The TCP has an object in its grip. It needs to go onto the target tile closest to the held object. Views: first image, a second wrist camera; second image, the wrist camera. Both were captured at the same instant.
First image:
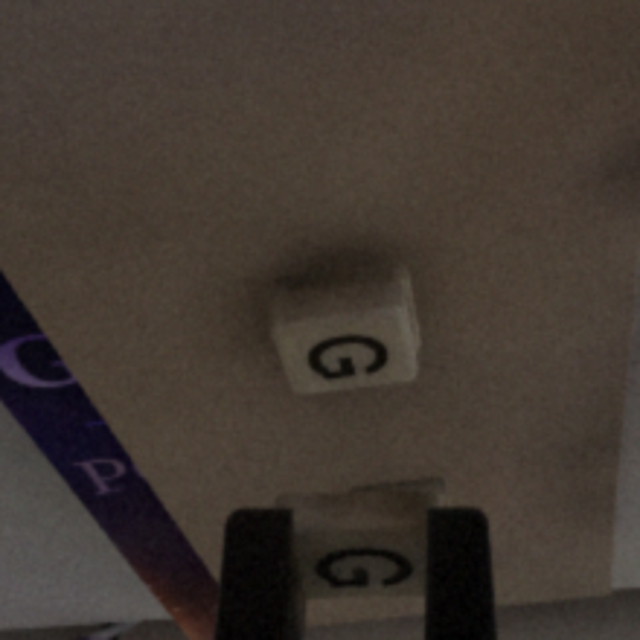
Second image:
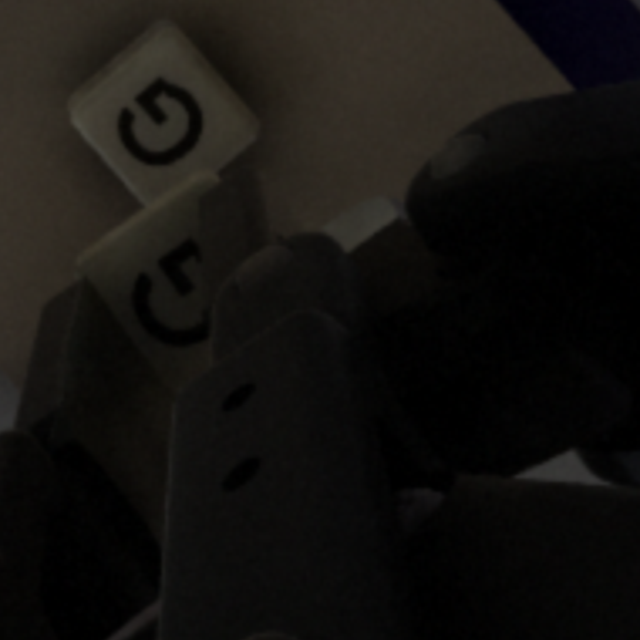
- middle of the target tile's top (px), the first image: (346, 355)
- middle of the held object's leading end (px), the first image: (360, 529)
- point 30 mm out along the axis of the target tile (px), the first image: (357, 543)
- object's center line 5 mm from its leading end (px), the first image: (359, 567)
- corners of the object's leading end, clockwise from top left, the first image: (272, 492), (439, 489), (439, 563), (290, 565)
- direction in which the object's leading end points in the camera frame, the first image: [0.00, -0.82, 0.57]
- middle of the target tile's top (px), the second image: (164, 126)
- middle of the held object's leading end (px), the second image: (188, 277)
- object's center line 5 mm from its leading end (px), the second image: (189, 294)
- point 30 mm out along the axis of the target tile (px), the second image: (145, 196)
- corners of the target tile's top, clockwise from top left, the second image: (64, 118), (170, 27), (264, 134), (157, 225)
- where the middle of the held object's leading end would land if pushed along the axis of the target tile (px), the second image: (201, 188)
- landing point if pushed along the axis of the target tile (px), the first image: (347, 314)
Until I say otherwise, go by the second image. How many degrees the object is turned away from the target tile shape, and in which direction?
6° clockwise
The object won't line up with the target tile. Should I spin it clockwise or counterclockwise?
Spin it 6° counterclockwise.
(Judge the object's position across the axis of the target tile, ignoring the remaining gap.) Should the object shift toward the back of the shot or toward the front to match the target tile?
Toward the front
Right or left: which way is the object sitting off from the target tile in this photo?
right
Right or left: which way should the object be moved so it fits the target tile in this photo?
left
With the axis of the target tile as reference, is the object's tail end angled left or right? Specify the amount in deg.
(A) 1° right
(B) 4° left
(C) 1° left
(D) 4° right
D
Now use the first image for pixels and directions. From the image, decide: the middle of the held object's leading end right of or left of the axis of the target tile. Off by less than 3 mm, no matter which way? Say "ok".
ok
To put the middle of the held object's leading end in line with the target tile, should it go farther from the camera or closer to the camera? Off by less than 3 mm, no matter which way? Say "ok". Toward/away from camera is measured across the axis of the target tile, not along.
farther
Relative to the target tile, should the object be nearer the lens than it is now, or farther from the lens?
Farther
